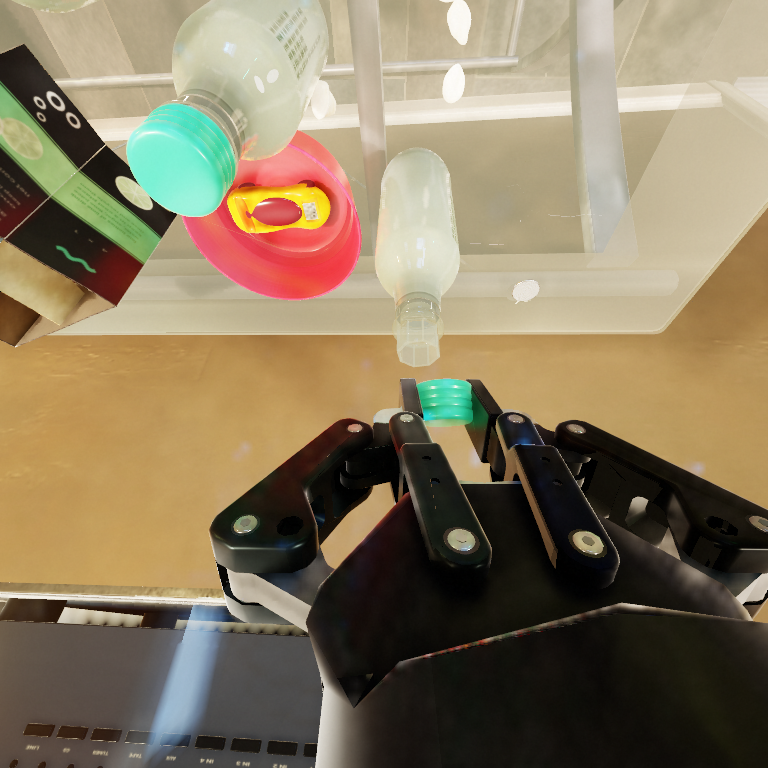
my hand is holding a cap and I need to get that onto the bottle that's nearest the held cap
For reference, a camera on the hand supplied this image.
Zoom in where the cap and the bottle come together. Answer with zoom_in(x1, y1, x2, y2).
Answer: zoom_in(380, 300, 520, 440)
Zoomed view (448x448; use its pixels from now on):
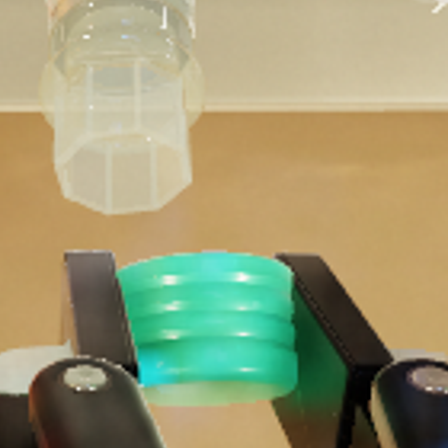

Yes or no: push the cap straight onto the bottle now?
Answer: No. Swing the cap's rear end 20 degrees towards the camera, pivoting on its leading end. Shift the cap 10.1 mm left and 4.9 mm towards the camera. Then slide it straight on.

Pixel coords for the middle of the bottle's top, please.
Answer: (123, 172)

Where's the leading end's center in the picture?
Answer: (198, 274)

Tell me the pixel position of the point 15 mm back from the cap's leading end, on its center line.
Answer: (203, 380)

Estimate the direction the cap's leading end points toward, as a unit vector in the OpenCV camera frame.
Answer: [-0.01, -0.97, 0.26]

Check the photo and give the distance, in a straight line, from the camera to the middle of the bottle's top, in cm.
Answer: 17.0 cm

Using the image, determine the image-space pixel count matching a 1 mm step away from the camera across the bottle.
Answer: 4.4

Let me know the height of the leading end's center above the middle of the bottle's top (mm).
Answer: 15.3 mm

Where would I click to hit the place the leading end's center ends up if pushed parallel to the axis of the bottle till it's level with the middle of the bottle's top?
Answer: (193, 190)
